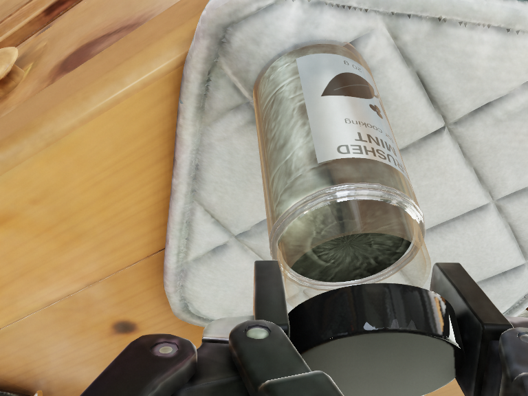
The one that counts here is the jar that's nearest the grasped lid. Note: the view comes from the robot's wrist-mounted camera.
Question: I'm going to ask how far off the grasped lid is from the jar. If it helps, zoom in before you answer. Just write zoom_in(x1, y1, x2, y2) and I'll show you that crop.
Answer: zoom_in(220, 116, 500, 396)
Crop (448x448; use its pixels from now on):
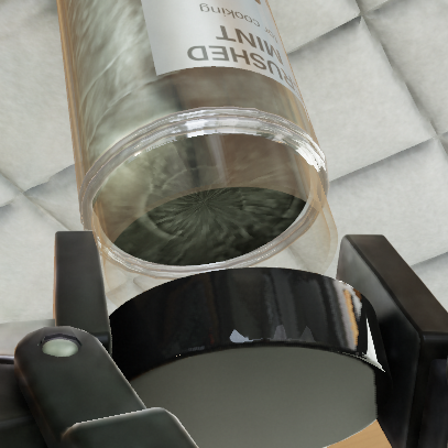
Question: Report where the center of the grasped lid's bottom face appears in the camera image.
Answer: (234, 339)
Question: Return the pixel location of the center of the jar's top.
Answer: (217, 261)
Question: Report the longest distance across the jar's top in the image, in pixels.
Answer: 245
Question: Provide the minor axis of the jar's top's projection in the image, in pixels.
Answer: 140
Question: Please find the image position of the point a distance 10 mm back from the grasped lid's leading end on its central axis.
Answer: (242, 397)
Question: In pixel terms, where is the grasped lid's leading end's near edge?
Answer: (217, 268)
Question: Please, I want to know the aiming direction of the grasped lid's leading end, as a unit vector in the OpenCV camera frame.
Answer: [-0.02, -0.77, 0.64]
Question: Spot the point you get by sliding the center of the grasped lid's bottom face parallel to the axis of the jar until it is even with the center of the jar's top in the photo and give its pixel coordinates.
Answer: (220, 279)
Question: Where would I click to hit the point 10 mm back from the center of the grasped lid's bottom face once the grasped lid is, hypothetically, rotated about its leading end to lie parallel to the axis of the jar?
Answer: (246, 395)
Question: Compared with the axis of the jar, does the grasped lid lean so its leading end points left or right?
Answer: right
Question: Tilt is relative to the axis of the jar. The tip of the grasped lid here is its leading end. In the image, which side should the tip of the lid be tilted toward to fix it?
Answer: Left
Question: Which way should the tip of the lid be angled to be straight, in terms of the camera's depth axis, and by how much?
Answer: Away from the camera, 3°
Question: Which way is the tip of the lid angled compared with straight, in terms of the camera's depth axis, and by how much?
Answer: Toward the camera, 3°
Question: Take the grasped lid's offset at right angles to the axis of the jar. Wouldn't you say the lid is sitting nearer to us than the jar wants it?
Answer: No
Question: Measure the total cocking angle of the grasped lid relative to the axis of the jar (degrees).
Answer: 5
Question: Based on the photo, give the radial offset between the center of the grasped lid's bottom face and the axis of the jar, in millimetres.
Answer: 5.5
